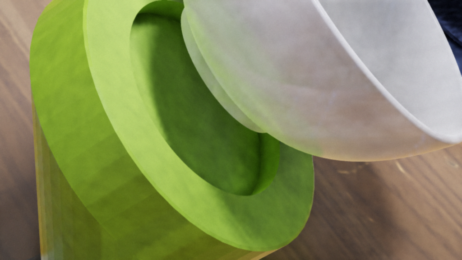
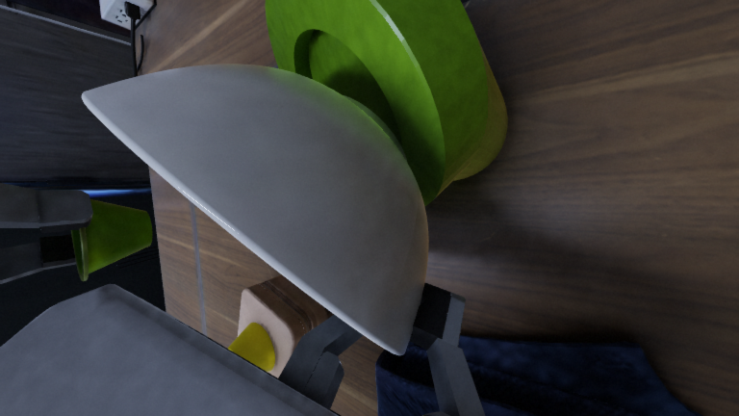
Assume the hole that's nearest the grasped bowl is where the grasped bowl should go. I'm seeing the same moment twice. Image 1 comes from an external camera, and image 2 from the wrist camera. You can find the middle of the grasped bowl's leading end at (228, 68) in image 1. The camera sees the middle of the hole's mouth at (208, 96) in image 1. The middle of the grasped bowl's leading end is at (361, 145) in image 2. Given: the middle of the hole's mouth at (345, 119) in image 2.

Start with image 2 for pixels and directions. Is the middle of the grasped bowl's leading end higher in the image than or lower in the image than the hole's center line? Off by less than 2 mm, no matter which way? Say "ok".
lower
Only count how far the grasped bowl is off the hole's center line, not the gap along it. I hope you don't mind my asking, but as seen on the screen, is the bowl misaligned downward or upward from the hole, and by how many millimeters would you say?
Downward, 15.8 mm
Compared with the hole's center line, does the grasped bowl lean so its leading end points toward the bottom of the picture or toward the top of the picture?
up
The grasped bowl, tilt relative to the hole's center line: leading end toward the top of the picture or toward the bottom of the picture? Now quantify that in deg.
up, 8°
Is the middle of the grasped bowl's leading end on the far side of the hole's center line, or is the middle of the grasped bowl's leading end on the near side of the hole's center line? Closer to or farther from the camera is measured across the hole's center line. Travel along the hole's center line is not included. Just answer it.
near side
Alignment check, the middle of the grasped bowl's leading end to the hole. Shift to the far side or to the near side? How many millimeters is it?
far side, 7.9 mm
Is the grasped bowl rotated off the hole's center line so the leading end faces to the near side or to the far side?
far side
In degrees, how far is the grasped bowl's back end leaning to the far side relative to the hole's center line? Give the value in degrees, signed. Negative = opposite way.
-3
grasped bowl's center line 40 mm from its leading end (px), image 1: (311, 13)
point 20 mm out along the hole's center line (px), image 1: (247, 71)
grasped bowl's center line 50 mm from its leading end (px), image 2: (294, 216)
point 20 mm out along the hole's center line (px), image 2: (316, 139)
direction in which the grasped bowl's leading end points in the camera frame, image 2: [0.61, -0.73, 0.30]
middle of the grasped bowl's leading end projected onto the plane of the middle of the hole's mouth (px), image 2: (367, 140)
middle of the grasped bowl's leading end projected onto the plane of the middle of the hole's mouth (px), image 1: (220, 73)
